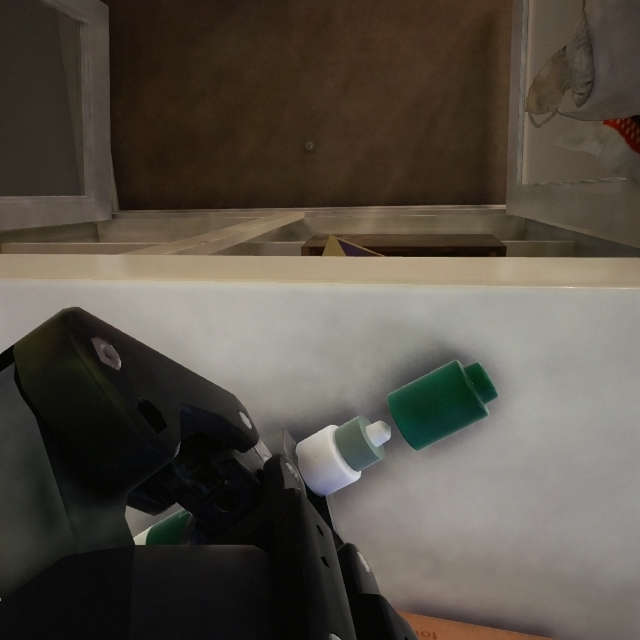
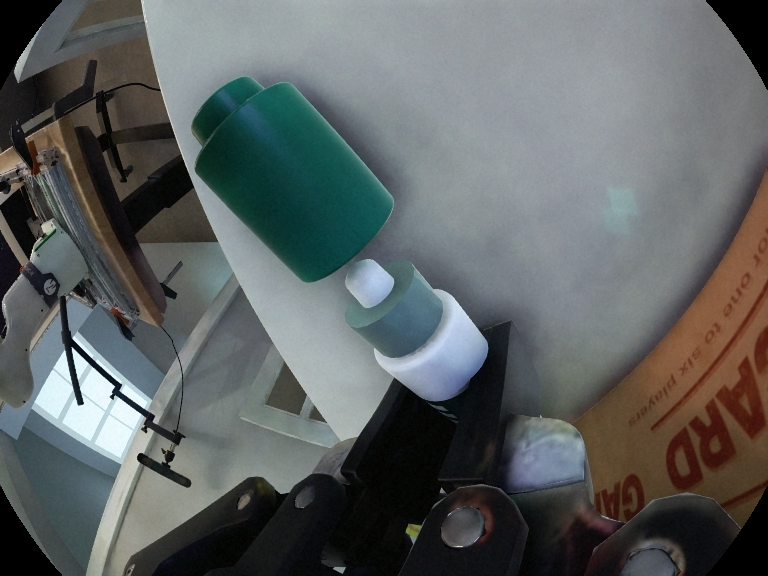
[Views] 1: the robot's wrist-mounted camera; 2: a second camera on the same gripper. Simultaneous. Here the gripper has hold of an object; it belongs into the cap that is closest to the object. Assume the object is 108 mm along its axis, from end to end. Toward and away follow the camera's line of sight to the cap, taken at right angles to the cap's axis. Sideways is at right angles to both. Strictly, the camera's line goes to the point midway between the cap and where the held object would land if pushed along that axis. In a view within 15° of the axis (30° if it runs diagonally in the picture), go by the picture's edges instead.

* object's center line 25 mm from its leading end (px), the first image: [322, 463]
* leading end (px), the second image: [350, 263]
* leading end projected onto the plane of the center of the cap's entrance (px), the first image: [400, 421]
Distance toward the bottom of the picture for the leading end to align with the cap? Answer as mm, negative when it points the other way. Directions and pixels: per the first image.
+1
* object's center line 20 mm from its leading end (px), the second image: [422, 337]
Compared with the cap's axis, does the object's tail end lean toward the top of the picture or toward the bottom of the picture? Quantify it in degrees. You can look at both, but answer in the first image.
1° down
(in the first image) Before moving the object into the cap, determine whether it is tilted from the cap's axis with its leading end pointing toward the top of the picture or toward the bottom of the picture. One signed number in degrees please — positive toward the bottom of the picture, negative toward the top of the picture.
-1
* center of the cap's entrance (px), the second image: [346, 237]
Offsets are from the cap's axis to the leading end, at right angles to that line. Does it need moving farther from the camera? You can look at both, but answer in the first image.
Yes.
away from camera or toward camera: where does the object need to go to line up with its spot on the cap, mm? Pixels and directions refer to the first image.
away from camera, 2 mm
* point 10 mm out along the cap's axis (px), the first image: [374, 436]
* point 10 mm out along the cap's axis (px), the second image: [386, 281]
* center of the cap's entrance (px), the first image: [403, 422]
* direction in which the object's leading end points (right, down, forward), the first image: [0.81, -0.52, -0.26]
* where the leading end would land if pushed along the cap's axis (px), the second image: [336, 248]
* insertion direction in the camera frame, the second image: [-0.61, -0.64, -0.47]
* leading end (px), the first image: [390, 426]
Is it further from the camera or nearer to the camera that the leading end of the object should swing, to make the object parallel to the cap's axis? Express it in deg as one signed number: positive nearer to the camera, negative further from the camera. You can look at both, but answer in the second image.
+1
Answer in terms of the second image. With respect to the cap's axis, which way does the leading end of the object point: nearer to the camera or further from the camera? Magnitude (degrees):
1° further
